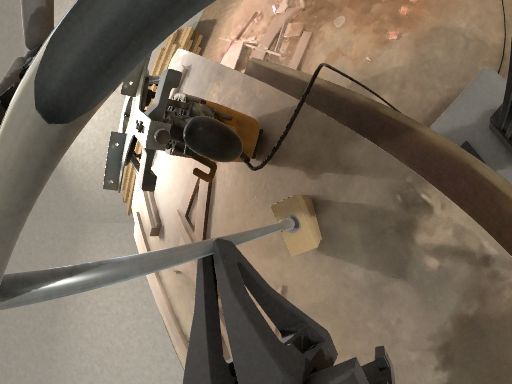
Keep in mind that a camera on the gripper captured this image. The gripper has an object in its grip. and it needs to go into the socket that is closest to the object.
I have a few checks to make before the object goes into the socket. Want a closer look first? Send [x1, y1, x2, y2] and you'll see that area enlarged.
[230, 160, 330, 260]
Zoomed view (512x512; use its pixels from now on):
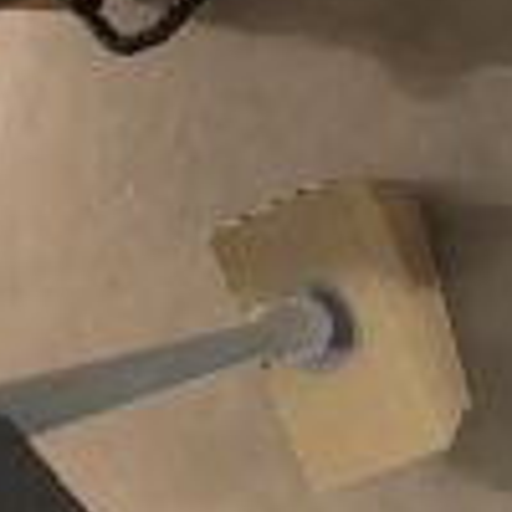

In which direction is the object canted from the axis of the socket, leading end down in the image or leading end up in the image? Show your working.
Leading end at [305, 325]
50 mm back along its center line: [253, 334]
If it were straight, that would be at [260, 350]
The difference has a component of 16.0 px up in the image
At about 4.75 px/mm, that's 16.0 / 4.75 = 3.4 mm
Its rear end leans asin(3.4 / 50) = 4° that way, so its leading end points down in the image
Answer: Down

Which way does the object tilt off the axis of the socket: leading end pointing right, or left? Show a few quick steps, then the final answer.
Leading end at [305, 325]
50 mm back along its center line: [253, 334]
If it were straight, that would be at [260, 350]
The difference has a component of 7.4 px left
At about 4.68 px/mm, that's 7.4 / 4.68 = 1.6 mm
Its rear end leans asin(1.6 / 50) = 2° that way, so its leading end points right
Answer: Right
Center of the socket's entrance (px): [317, 327]
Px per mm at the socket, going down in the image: 4.0
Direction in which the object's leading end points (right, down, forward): [0.35, 0.08, 0.93]

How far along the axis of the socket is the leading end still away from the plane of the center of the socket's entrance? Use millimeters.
Can't tell exactly from nearly end-on: roughly 0 to 21 mm. A side view would settle it.
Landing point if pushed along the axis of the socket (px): [309, 322]
